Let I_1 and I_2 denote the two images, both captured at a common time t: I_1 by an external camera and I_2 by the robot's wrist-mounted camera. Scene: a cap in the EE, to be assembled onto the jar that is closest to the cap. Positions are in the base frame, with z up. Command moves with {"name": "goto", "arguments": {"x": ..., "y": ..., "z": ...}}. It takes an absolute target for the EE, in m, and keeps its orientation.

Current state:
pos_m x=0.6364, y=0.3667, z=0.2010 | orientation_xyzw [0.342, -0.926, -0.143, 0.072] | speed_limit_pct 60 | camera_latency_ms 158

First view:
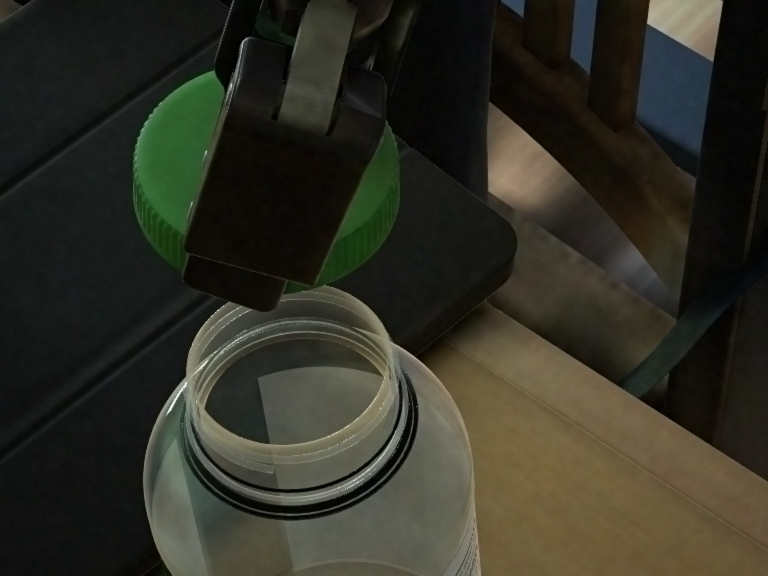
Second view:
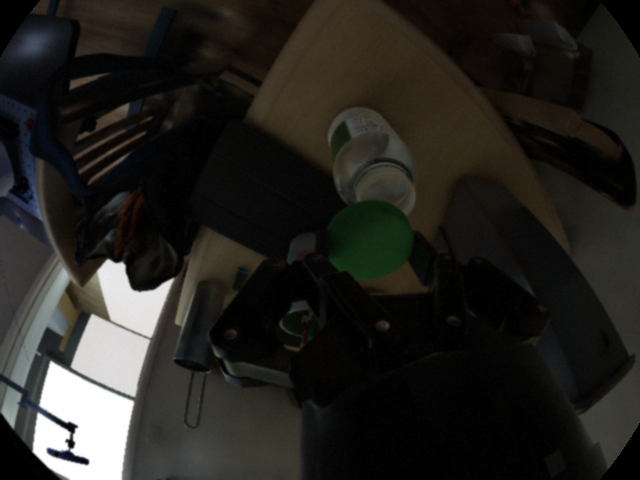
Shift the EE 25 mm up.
{"name": "goto", "arguments": {"x": 0.6364, "y": 0.3667, "z": 0.2260}}

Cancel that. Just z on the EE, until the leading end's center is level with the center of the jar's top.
{"name": "goto", "arguments": {"x": 0.6364, "y": 0.3667, "z": 0.1650}}
